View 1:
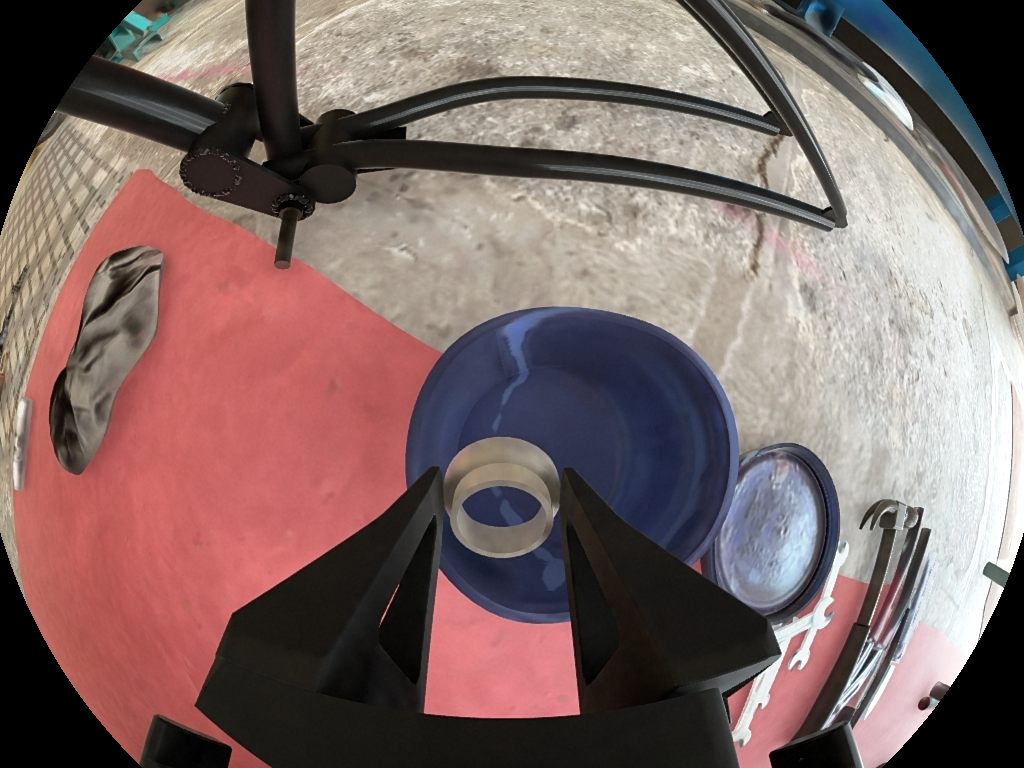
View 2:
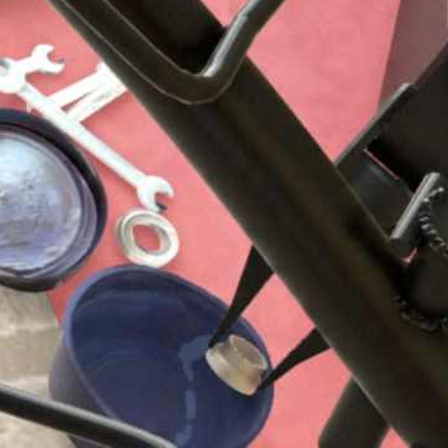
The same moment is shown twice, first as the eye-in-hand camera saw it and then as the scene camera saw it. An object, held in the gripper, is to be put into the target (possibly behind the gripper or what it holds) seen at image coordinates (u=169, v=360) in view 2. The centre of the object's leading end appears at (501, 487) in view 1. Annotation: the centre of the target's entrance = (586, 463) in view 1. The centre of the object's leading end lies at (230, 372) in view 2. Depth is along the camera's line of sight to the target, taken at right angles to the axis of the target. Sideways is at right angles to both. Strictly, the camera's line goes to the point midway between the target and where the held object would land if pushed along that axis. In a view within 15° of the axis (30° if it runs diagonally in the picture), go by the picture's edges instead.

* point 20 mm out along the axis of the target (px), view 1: (600, 464)
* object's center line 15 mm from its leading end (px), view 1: (501, 515)
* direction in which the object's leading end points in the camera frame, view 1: [-0.02, -0.32, 0.95]
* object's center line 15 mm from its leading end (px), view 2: (245, 355)
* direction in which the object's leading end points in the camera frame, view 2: [-0.62, 0.73, 0.29]
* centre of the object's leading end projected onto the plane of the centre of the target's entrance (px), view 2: (216, 389)
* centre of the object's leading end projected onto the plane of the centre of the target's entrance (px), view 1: (501, 483)
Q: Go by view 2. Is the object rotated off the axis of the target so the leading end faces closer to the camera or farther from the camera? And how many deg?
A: closer, 30 degrees
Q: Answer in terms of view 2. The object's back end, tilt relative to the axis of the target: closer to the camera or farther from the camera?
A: farther
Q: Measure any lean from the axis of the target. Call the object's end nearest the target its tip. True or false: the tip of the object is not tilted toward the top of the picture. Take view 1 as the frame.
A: False
